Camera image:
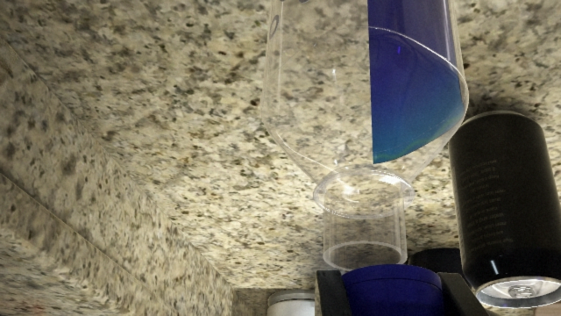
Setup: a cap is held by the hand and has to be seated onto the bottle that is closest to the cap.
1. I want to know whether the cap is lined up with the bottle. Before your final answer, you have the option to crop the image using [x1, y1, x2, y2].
[260, 86, 490, 316]
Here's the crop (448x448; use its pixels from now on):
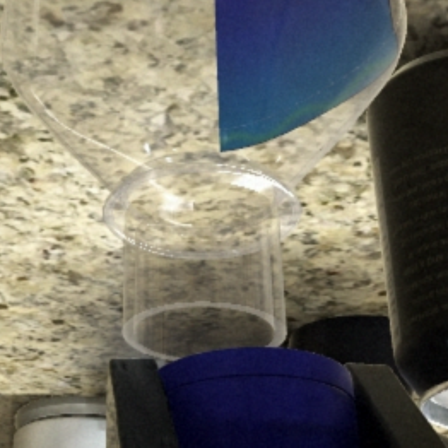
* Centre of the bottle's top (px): x=203, y=334
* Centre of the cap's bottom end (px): x=248, y=383
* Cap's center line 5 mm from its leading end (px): x=250, y=416
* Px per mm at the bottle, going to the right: 6.5
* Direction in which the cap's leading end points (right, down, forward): [0.03, -0.85, 0.53]
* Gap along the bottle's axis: 8.5 mm
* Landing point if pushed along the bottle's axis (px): x=245, y=329
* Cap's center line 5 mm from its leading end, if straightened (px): x=249, y=416
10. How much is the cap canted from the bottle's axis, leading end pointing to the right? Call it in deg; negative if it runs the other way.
-2
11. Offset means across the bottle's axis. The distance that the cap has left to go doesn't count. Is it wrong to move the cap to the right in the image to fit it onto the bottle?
Yes
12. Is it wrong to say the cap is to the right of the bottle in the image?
No
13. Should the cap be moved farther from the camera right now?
Yes
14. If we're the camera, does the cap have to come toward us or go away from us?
away from us
